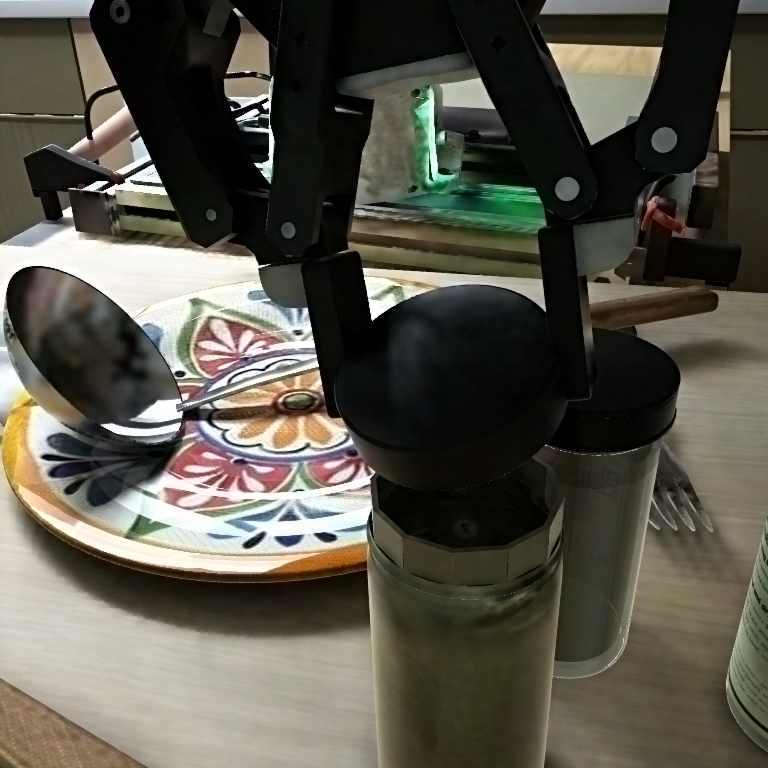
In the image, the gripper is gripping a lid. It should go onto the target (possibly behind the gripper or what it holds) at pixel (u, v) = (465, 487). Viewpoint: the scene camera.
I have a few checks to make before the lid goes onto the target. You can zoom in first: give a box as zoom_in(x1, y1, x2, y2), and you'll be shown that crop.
zoom_in(290, 220, 670, 600)
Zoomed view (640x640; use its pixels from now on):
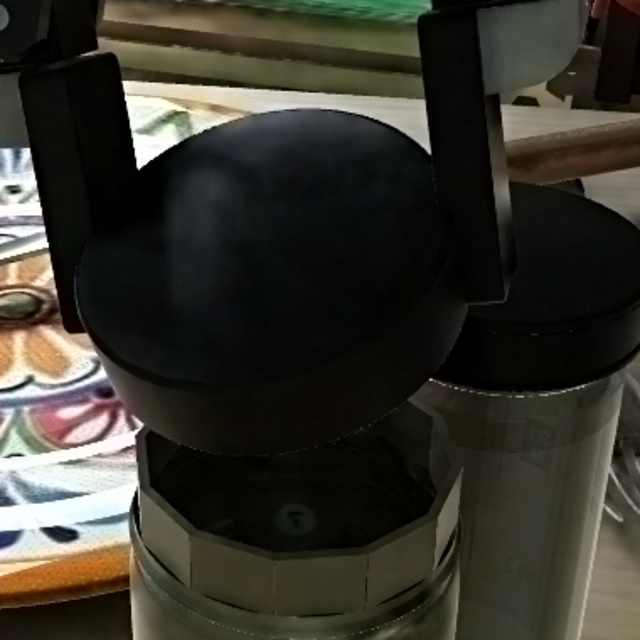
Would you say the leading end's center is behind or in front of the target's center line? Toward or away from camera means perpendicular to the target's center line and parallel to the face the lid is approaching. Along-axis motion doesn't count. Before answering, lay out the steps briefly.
Leading end at x=281, y=303, target at x=295, y=450
Gap along the axis ≈ 19.1 mm
Pushed straight on, it lands at x=279, y=417
Its miss has a component of 32.6 px away from the viewer
Scale that way ≈ 4.3 px/mm
Offset = 32.6 / 4.3 = 7.6 mm
Answer: behind
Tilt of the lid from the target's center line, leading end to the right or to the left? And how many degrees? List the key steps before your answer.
Leading end at x=281, y=303
10 mm back along its center line: x=262, y=252
If it were straight, that would be at x=281, y=238
The difference has a component of 18.7 px to the left
At about 7.64 px/mm, that's 18.7 / 7.64 = 2.4 mm
Its tail end leans asin(2.4 / 10) = 14° that way, so its leading end points to the right
Answer: right, 14 degrees
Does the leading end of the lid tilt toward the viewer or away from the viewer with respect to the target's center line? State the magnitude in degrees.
away, 16 degrees
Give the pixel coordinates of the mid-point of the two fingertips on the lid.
x=293, y=317
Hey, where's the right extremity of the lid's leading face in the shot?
x=471, y=274
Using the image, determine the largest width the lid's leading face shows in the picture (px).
378 px
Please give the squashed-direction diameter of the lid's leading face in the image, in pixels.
269 px
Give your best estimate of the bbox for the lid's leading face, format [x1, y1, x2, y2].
[103, 172, 470, 457]
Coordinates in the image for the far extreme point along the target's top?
x=296, y=359
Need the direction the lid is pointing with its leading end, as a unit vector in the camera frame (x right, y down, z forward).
[0.30, 0.67, 0.68]
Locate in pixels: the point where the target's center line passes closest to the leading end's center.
x=297, y=334
